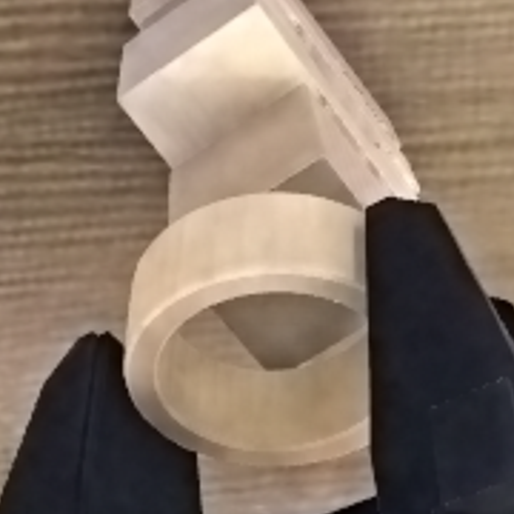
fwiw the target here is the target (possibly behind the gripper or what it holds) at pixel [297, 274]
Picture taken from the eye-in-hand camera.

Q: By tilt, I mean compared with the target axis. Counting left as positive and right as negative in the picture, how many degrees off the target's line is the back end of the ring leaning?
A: 5°

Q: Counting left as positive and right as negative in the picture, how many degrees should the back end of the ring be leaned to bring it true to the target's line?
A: -5°

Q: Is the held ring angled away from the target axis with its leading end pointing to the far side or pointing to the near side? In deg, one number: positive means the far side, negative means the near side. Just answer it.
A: -15

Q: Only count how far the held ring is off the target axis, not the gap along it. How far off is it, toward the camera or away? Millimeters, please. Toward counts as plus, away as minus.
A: +1.0 mm

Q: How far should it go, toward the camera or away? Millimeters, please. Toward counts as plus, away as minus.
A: -1.0 mm
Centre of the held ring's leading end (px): (272, 298)
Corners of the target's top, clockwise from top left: (164, 257), (324, 152), (429, 291), (273, 385)
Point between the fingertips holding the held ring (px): (276, 315)
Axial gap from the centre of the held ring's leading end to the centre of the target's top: 7.1 mm
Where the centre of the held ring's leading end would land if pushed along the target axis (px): (269, 273)
